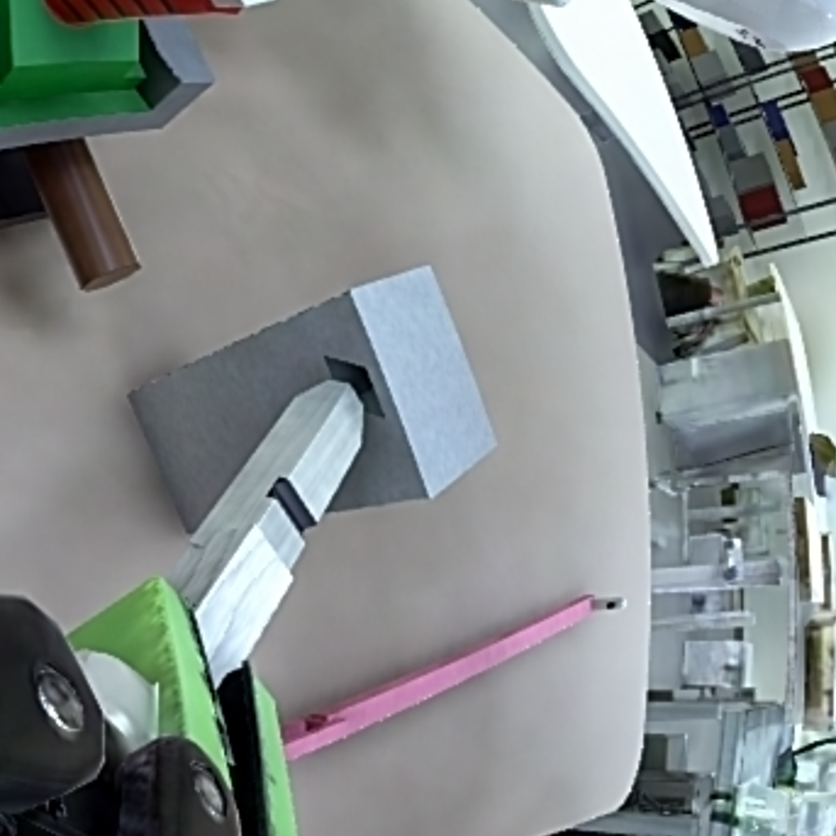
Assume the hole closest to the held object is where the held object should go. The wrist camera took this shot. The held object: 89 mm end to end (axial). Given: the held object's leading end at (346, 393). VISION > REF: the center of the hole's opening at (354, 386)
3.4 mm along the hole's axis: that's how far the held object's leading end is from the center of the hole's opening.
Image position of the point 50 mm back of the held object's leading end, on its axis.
(252, 537)
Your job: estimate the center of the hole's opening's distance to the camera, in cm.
16.5 cm
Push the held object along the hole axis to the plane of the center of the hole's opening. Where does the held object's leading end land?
(354, 388)
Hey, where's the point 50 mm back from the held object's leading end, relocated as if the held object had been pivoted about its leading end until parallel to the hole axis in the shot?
(181, 477)
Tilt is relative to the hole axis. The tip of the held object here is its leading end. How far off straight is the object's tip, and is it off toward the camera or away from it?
8°, away from the camera
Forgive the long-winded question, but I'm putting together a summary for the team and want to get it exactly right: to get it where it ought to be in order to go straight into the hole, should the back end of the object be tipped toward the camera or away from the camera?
Away
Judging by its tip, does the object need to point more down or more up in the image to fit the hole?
down
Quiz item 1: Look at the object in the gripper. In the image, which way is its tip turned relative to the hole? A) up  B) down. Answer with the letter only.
A
